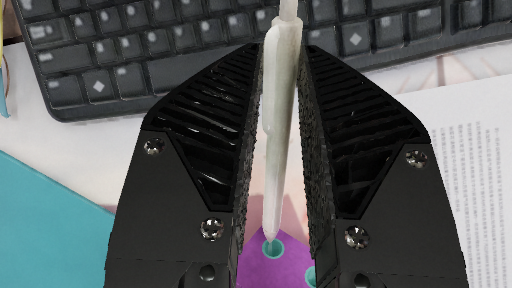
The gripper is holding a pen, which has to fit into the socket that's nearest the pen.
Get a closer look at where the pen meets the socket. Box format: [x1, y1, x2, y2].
[230, 188, 330, 288]
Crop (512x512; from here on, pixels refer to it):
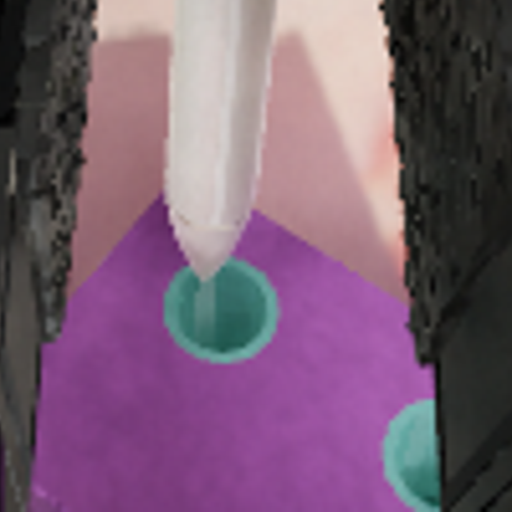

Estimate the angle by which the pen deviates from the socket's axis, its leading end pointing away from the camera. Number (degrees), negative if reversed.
-0.9

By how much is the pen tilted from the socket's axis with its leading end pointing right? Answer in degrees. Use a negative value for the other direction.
-0.6

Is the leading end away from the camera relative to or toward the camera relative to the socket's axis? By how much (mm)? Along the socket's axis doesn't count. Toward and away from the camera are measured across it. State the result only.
toward, 0.6 mm
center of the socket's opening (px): (221, 308)
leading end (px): (204, 275)
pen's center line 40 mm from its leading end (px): (219, 65)
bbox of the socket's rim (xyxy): [174, 266, 267, 351]
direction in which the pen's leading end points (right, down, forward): [-0.01, 0.75, 0.66]
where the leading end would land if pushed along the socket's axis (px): (202, 310)
